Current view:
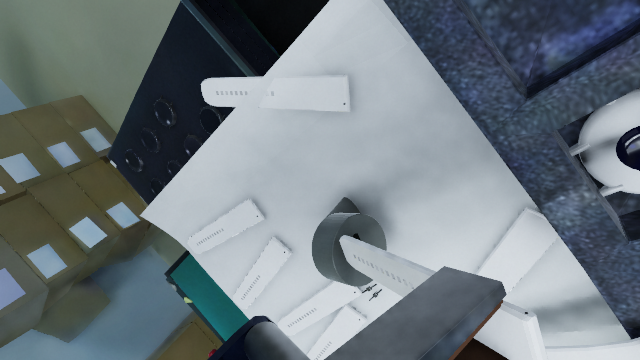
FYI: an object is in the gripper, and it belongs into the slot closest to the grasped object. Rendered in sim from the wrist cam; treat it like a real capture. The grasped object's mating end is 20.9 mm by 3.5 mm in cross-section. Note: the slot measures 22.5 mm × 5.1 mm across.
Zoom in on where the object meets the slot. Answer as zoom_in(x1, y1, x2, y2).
zoom_in(270, 160, 470, 360)
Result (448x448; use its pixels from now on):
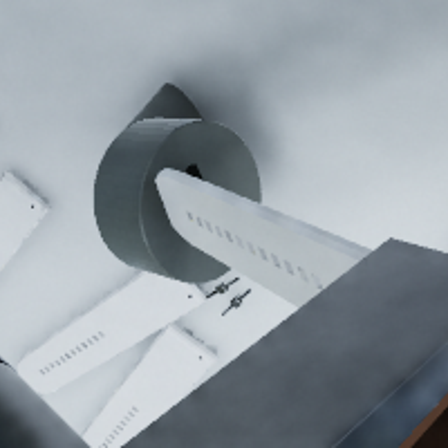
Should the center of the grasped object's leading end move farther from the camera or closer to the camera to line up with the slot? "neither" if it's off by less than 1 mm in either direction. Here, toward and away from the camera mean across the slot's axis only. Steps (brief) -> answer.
Leading end at (165, 197), slot at (204, 201)
Gap along the axis ≈ 0.8 mm
Pushed straight in, it lands at (163, 197)
Its miss has a component of 41.8 px closer to the camera
Scale that way ≈ 2.87 px/mm
Offset = 41.8 / 2.87 = 14.6 mm
Answer: farther
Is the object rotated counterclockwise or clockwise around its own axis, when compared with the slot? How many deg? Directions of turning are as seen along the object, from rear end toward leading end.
5° clockwise
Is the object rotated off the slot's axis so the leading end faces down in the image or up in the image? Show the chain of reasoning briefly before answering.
Leading end at (165, 197)
50 mm back along its center line: (274, 254)
If it were straight, that would be at (315, 222)
The difference has a component of 37.1 px down in the image
At about 4.97 px/mm, that's 37.1 / 4.97 = 7.5 mm
Its rear end leans asin(7.5 / 50) = 9° that way, so its leading end points up in the image
Answer: up
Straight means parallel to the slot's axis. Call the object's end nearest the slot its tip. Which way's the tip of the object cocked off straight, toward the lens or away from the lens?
Away
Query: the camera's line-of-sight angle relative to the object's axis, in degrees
30
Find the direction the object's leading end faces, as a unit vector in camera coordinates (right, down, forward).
[-0.38, -0.05, 0.92]
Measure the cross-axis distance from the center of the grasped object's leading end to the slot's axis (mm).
14.6
